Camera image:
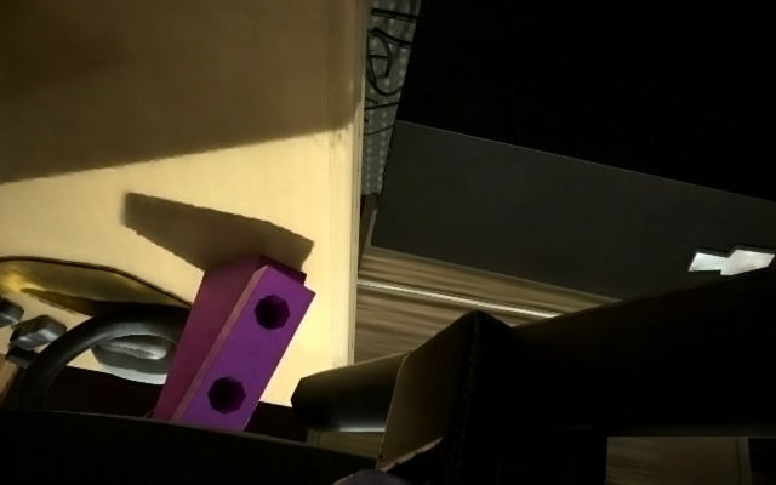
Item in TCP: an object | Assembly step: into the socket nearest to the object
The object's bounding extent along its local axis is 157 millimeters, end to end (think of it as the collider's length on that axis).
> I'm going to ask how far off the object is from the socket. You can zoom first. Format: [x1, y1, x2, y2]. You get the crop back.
[130, 175, 440, 485]
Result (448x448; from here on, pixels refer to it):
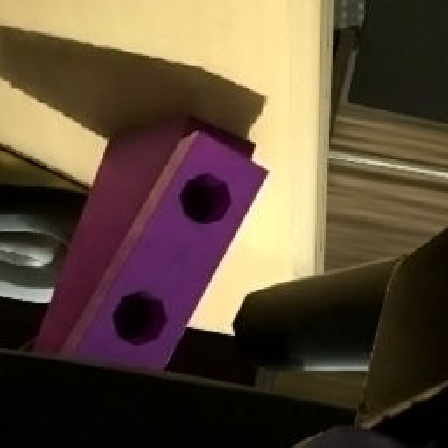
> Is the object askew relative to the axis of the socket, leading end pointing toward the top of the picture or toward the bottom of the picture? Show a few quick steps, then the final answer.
Leading end at (269, 327)
30 mm back along its center line: (330, 320)
If it were straight, that would be at (325, 335)
The difference has a component of 15.6 px toward the top of the picture
At about 6.72 px/mm, that's 15.6 / 6.72 = 2.3 mm
Its rear end leans asin(2.3 / 30) = 4° that way, so its leading end points toward the bottom of the picture
Answer: Down
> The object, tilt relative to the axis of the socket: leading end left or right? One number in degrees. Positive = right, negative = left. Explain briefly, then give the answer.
Leading end at (269, 327)
30 mm back along its center line: (330, 320)
If it were straight, that would be at (325, 335)
The difference has a component of 4.8 px right
At about 6.21 px/mm, that's 4.8 / 6.21 = 0.8 mm
Its rear end leans asin(0.8 / 30) = 2° that way, so its leading end points left
Answer: -2
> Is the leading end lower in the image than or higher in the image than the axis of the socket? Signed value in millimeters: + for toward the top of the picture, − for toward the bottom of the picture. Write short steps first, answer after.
Leading end at (269, 327), socket at (140, 318)
Gap along the axis ≈ 167.4 mm
Pushed straight in, it lands at (118, 306)
Its miss has a component of 12.3 px toward the top of the picture
Scale that way ≈ 3.23 px/mm
Offset = 12.3 / 3.23 = 3.8 mm
Answer: 3.8
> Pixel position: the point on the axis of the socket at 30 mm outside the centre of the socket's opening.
(158, 321)
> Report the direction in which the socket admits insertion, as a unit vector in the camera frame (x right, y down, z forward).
[-0.37, 0.15, 0.92]
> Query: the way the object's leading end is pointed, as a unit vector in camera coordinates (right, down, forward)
[-0.39, 0.22, 0.89]
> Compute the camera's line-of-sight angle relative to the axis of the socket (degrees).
10 degrees
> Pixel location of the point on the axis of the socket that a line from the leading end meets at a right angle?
(307, 348)
